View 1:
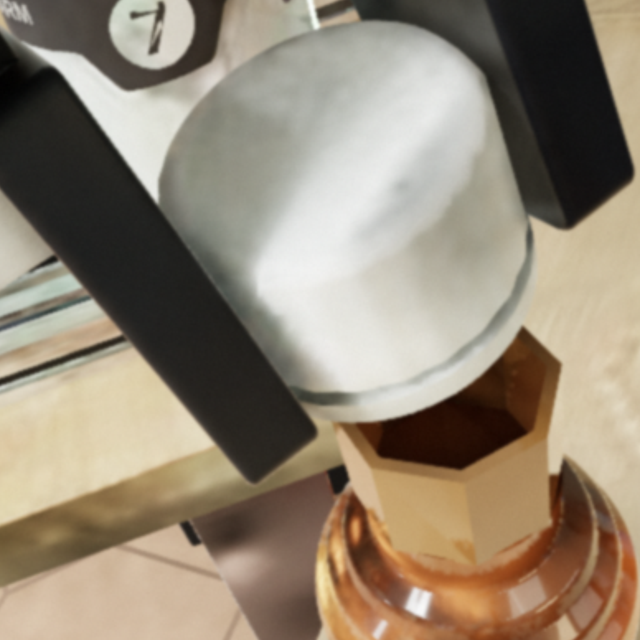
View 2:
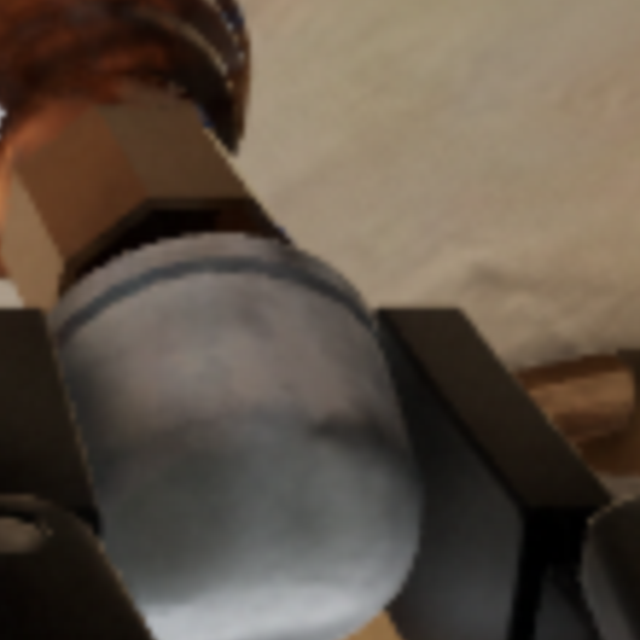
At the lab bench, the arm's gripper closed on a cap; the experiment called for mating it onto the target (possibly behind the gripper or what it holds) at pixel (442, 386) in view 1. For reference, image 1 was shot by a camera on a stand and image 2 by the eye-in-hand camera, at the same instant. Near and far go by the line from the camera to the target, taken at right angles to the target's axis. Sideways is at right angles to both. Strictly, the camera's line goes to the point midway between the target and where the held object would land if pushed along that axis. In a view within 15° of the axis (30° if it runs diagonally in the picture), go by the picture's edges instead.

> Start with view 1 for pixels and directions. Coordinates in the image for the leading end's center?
(374, 285)

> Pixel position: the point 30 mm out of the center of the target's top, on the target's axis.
(405, 157)

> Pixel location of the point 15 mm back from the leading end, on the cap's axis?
(326, 179)

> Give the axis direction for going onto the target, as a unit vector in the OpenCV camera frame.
[0.27, 0.64, 0.72]

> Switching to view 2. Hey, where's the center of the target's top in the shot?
(176, 306)

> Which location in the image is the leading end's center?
(199, 380)

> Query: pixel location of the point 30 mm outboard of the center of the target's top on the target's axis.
(301, 519)

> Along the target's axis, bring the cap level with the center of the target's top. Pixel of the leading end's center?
(141, 279)

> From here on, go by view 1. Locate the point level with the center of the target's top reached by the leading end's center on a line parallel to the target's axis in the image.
(396, 386)

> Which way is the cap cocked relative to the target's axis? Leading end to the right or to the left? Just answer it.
Right

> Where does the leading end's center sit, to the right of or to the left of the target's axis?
Left

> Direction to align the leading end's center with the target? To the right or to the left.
Right

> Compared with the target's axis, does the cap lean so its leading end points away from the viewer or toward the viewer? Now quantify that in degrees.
7° away

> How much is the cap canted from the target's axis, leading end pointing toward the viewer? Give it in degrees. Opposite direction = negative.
-7

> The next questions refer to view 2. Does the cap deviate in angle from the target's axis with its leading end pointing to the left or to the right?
Right

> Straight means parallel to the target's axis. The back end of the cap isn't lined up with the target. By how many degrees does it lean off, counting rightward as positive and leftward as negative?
-10°
